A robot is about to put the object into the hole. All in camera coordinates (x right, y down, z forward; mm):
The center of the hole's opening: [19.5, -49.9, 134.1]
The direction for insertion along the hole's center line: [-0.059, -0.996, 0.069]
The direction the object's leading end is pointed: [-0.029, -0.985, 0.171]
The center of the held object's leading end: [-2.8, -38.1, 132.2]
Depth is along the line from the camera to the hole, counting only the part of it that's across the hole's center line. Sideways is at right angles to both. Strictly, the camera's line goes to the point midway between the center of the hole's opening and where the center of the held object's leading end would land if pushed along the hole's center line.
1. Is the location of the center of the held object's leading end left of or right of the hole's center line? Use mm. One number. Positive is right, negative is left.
-22.7
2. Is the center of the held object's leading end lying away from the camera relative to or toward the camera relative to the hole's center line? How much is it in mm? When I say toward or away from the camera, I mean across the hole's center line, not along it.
3.1 mm toward
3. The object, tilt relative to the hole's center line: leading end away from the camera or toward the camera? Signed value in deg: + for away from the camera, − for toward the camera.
+6.0
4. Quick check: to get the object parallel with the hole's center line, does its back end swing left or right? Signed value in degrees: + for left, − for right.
-1.1
